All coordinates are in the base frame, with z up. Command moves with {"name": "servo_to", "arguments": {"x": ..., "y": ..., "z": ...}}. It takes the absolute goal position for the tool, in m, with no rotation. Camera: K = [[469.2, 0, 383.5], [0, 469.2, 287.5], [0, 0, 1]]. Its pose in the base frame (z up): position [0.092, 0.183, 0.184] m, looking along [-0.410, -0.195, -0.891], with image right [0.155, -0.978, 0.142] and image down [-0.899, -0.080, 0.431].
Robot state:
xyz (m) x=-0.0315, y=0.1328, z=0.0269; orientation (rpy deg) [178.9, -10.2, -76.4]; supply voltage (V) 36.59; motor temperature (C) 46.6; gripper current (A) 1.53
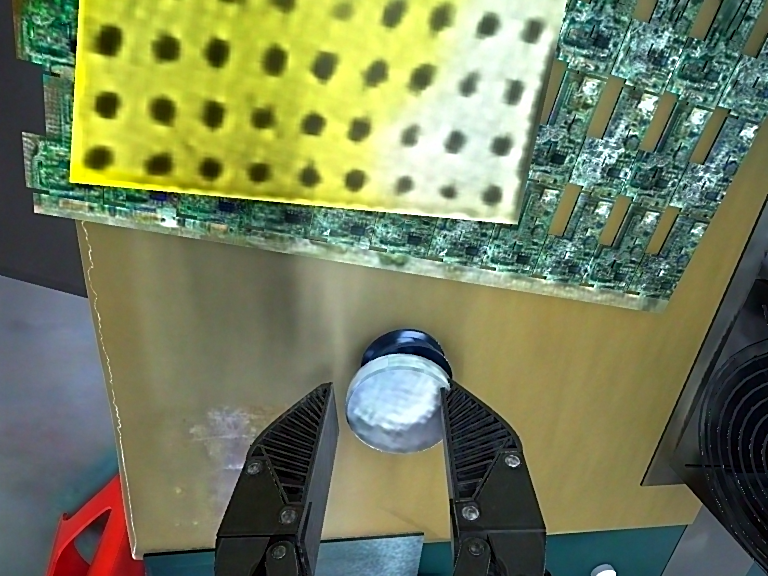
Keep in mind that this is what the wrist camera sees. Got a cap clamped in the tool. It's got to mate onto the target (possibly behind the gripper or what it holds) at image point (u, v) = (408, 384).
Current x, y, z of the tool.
x=-0.0315, y=0.1328, z=0.0269

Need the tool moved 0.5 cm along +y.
{"name": "servo_to", "arguments": {"x": -0.0315, "y": 0.1378, "z": 0.0269}}

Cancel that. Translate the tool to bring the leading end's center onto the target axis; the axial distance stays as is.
{"name": "servo_to", "arguments": {"x": -0.0305, "y": 0.1279, "z": 0.0269}}

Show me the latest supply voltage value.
36.59 V
